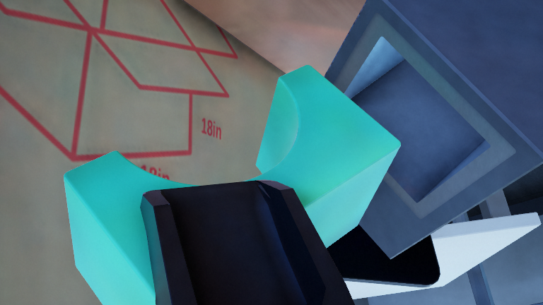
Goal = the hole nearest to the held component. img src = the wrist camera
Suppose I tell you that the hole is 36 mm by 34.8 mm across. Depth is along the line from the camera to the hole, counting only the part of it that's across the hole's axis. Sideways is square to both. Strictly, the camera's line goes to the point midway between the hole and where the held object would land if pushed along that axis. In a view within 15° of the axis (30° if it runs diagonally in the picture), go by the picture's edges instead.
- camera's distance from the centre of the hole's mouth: 14.4 cm
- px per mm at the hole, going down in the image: 4.0
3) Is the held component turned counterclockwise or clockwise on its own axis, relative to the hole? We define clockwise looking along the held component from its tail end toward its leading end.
counterclockwise
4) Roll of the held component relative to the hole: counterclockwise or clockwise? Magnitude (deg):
counterclockwise, 13°
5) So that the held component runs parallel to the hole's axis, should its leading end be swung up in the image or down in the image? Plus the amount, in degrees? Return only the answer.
up, 5°
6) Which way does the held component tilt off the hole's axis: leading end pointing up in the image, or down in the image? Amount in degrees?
down, 5°
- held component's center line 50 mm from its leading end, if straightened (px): (164, 279)
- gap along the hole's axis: 19.0 mm
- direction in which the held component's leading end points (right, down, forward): [0.73, -0.40, 0.55]
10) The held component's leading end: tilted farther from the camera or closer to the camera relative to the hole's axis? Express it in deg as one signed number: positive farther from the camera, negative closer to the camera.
8
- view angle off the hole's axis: 52°
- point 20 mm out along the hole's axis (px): (347, 169)
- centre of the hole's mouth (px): (400, 126)
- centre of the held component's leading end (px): (335, 146)
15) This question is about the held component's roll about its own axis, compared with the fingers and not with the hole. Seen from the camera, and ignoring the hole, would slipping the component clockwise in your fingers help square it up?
Yes
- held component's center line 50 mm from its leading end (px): (156, 251)
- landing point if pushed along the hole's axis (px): (386, 107)
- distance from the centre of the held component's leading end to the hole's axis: 6.1 mm
